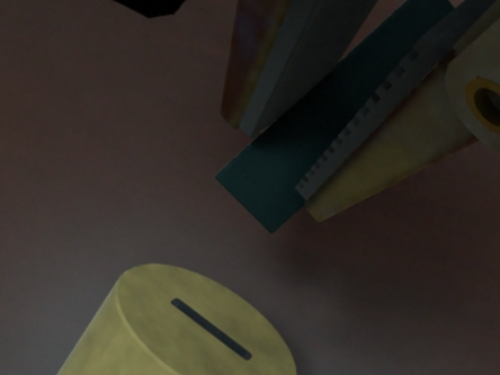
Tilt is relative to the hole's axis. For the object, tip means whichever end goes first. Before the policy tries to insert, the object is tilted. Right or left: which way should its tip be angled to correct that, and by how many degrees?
Right, 13 degrees
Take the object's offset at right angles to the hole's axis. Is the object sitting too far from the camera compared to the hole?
No
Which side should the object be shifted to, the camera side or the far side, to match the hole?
The far side, 2.3 mm.
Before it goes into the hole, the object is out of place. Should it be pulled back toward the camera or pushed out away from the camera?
Pushed out
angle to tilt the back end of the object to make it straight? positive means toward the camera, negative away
+8°
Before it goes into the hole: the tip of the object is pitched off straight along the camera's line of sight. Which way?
Toward the lens
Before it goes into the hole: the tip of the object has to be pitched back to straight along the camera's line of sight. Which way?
Away from the lens
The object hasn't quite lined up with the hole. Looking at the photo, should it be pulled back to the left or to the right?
It should be pulled back to the right.
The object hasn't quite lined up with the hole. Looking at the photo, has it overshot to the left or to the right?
It has overshot to the left.
